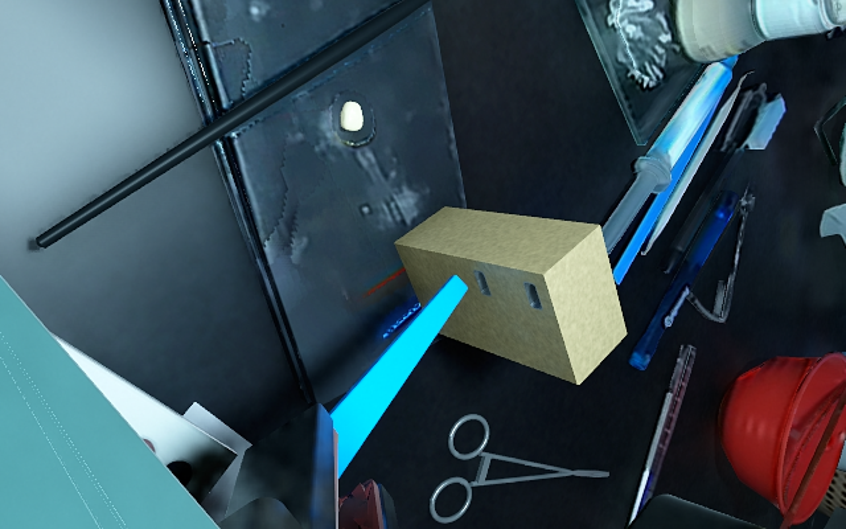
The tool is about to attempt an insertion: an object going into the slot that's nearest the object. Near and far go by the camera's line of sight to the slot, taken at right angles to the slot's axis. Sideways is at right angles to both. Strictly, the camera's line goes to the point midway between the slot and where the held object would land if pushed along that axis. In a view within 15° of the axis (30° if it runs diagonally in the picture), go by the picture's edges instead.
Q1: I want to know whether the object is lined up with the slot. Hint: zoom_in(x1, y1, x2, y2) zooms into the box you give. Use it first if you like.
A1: zoom_in(360, 250, 500, 390)
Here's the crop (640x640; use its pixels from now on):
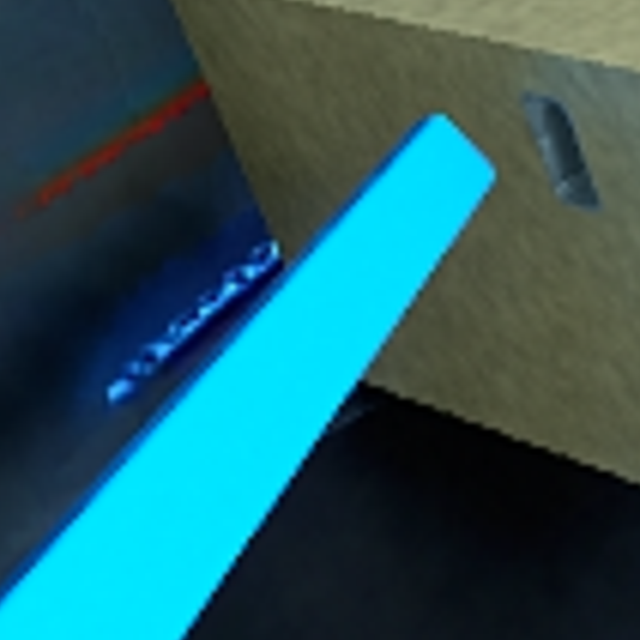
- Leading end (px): [460, 143]
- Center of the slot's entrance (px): [561, 152]
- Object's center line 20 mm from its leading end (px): [315, 329]
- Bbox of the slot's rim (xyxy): [525, 97, 598, 207]
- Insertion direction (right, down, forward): [0.71, -0.53, 0.47]
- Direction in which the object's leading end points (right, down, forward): [0.47, -0.53, 0.70]
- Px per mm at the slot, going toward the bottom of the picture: 15.2
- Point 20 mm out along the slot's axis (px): [349, 327]
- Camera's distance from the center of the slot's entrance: 18.5 cm
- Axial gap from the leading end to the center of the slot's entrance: 6 mm
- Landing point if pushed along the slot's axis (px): [527, 89]
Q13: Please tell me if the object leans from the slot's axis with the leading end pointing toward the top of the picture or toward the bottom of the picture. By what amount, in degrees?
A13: 9° up
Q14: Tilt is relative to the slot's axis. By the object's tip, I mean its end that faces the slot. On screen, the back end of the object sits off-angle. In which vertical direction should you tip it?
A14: Up
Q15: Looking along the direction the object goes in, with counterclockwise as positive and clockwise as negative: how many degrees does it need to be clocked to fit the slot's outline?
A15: -17°
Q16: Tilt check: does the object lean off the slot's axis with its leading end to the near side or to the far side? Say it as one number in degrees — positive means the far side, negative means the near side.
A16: +17
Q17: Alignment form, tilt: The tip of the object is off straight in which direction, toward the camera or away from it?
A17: The tip is off straight by 17° away from the camera.
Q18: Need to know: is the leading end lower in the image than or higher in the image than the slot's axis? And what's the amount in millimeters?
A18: 5 mm higher
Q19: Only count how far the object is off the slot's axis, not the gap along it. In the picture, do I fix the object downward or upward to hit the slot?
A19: Fix it downward in the picture.
